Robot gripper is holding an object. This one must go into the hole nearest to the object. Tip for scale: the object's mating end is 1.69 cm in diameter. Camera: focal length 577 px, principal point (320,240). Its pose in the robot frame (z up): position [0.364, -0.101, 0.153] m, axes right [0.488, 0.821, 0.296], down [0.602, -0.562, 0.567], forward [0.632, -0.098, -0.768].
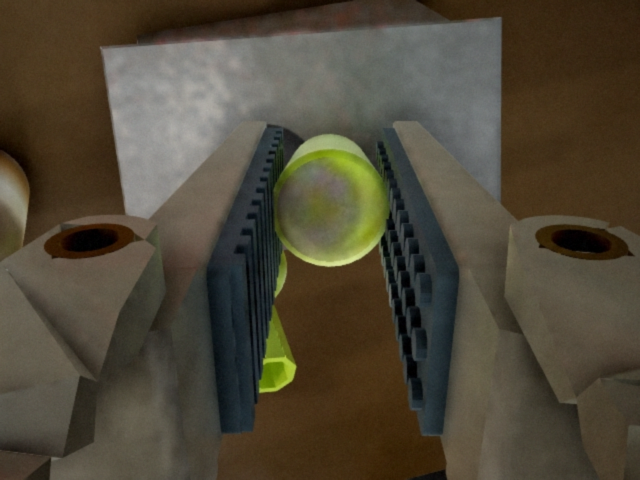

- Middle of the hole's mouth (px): (266,176)
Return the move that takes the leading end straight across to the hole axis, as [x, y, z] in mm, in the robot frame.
[-6.0, -10.7, -3.7]
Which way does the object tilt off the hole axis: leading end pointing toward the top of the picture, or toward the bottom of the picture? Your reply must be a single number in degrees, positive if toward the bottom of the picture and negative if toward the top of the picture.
-0.6
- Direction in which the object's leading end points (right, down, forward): [0.01, -0.25, 0.97]
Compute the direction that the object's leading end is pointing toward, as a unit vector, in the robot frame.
[0.47, 0.05, -0.88]
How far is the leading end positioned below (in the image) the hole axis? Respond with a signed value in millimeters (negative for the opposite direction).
0
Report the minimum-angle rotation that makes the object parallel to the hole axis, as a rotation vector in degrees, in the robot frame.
[0, 0, 0]
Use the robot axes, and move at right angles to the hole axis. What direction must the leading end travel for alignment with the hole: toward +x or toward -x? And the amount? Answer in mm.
-x, 6 mm
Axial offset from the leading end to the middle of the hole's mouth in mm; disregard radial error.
Hard to tell when looking along the axis: probably 0 to 4 mm. A look from the side would settle it.
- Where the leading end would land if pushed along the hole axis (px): (329,174)
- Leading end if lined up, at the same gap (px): (266,176)
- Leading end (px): (329,175)
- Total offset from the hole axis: 13 mm
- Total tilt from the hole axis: 0.6°
